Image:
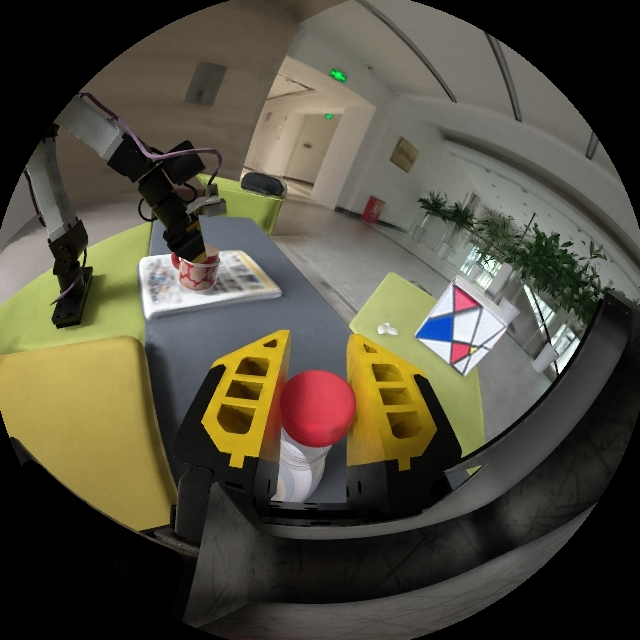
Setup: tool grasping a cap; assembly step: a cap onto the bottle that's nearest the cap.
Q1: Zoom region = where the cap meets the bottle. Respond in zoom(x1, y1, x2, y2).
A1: zoom(260, 370, 380, 490)
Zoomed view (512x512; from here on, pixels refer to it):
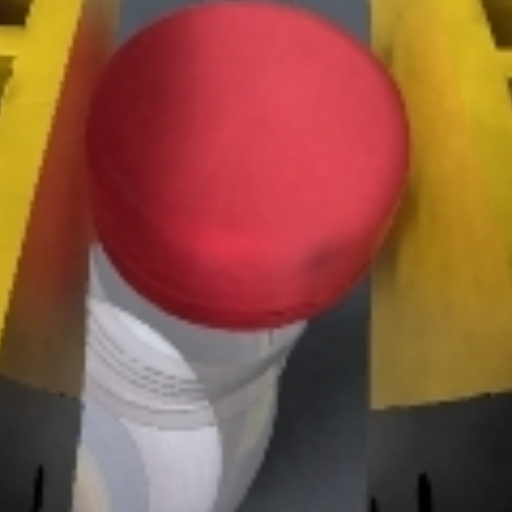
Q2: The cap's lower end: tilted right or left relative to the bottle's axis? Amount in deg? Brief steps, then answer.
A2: Lower end at (239, 199)
10 mm back along its center line: (246, 150)
If it were straight, that would be at (272, 155)
The difference has a component of 25.2 px left
At about 9.77 px/mm, that's 25.2 / 9.77 = 2.6 mm
Its back end leans asin(2.6 / 10) = 15° that way, so its lower end points right
Final answer: Right, 15°
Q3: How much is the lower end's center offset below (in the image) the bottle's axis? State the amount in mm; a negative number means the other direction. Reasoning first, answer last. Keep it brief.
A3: Lower end at (239, 199), bottle at (201, 266)
Gap along the axis ≈ 13.0 mm
Pushed straight on, it lands at (202, 247)
Its miss has a component of 18.8 px toward the top of the picture
Scale that way ≈ 7.59 px/mm
Offset = 18.8 / 7.59 = 2.5 mm
Final answer: -2.5
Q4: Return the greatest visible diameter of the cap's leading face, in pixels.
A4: 294 px
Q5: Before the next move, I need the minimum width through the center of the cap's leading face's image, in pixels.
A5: 248 px
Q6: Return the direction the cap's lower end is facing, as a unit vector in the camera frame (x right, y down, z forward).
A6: [-0.08, 0.80, 0.59]
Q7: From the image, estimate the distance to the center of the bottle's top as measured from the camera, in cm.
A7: 11.6 cm
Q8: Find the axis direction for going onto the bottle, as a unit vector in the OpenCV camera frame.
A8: [-0.34, 0.75, 0.57]
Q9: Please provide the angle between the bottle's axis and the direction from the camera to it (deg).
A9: 29°
